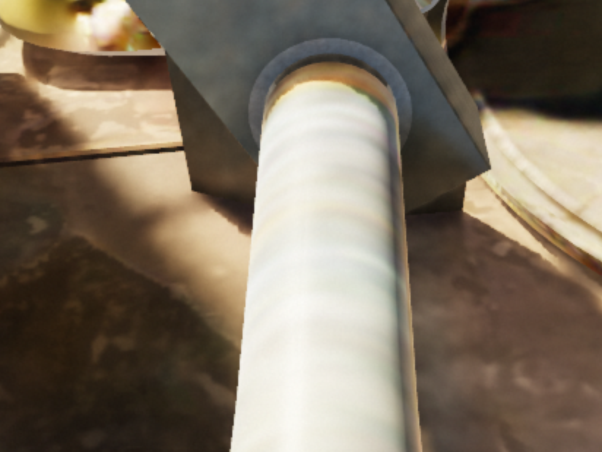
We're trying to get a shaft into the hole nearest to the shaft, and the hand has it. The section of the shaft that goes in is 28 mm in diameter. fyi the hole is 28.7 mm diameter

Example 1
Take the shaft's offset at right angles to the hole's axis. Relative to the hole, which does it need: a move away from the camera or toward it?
away

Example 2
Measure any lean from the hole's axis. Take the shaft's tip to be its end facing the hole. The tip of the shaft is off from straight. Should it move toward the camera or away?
away
